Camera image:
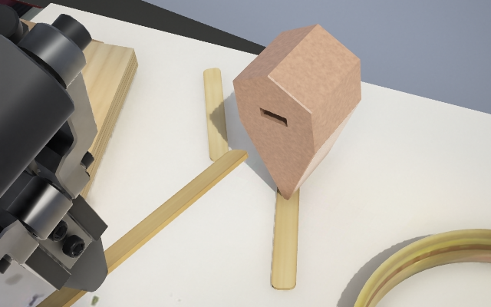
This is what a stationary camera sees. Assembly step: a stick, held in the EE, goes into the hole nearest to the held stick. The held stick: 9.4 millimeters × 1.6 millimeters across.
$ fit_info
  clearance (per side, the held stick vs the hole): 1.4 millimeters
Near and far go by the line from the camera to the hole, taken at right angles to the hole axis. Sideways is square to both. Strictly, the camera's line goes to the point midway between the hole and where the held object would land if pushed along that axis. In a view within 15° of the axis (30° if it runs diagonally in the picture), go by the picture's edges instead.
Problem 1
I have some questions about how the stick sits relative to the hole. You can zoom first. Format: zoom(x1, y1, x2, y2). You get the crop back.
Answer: zoom(180, 70, 320, 210)
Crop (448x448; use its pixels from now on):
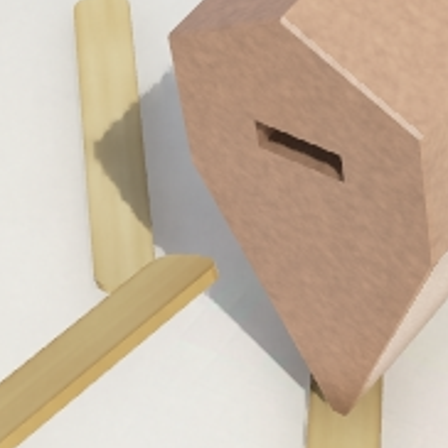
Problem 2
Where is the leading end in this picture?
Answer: [194, 261]
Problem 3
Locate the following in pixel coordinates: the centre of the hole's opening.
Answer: [299, 151]
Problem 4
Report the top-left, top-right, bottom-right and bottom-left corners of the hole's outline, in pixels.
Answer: [254, 120], [340, 155], [344, 182], [259, 146]
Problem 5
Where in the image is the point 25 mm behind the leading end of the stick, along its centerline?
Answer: [48, 381]
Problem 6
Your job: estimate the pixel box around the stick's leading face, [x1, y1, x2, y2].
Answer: [164, 252, 226, 270]
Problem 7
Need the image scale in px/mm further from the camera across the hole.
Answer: 4.7
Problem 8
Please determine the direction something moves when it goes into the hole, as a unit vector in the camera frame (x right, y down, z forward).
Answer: [0.59, -0.64, 0.49]
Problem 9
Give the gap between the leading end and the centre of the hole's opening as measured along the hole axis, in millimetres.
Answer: 20.0 mm
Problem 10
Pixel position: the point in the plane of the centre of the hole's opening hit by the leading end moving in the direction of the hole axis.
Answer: [298, 150]
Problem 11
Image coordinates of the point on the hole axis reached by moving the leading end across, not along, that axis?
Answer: [196, 262]
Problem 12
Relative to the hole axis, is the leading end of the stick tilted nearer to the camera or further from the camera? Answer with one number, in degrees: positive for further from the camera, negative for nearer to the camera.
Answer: 8
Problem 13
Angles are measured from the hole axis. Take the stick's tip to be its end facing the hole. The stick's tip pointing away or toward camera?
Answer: away
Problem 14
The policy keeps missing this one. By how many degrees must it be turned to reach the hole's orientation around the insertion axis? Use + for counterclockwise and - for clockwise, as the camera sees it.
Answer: -20°
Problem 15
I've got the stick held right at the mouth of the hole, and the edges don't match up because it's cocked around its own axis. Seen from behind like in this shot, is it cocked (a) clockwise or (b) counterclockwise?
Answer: b
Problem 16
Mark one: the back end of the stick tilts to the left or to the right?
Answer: left
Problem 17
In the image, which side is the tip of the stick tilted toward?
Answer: Right
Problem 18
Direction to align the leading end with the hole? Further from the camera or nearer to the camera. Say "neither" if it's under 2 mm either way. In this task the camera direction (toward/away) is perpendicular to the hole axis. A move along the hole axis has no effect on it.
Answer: neither
